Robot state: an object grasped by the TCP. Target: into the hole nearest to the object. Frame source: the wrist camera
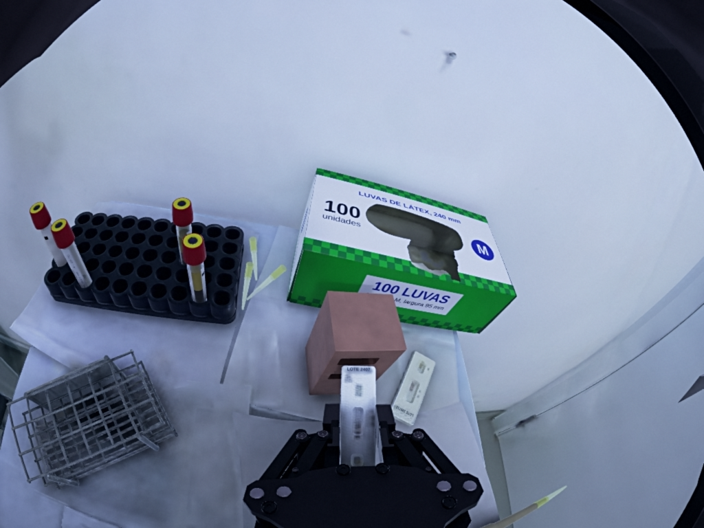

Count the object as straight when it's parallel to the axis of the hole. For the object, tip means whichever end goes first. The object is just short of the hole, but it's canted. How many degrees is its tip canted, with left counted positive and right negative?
-10°
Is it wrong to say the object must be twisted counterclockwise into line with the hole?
Yes
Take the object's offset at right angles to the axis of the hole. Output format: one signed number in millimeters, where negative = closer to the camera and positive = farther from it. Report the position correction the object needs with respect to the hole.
4.8
